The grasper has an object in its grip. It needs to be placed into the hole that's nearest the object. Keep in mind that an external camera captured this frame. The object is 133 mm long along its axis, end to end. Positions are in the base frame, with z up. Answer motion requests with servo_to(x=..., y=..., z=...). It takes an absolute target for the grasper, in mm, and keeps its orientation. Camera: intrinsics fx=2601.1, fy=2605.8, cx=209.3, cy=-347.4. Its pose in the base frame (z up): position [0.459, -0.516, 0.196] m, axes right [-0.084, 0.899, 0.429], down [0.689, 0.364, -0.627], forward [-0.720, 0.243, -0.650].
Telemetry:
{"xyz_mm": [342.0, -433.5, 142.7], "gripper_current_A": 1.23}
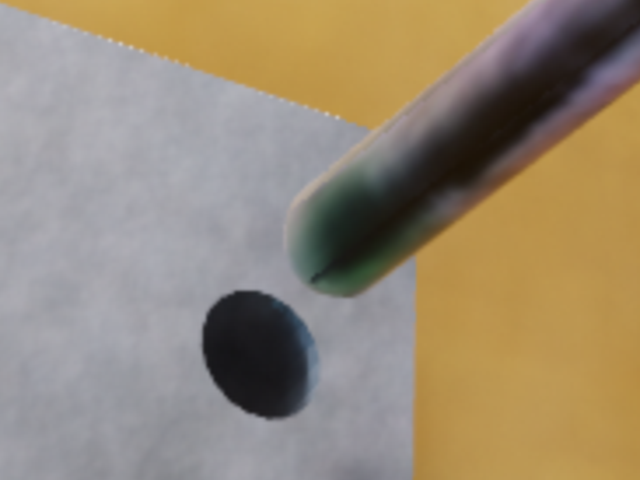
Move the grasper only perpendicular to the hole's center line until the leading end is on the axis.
servo_to(x=345.8, y=-433.4, z=142.7)
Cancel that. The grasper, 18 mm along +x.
servo_to(x=360.0, y=-433.5, z=142.7)
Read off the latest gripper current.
1.23 A
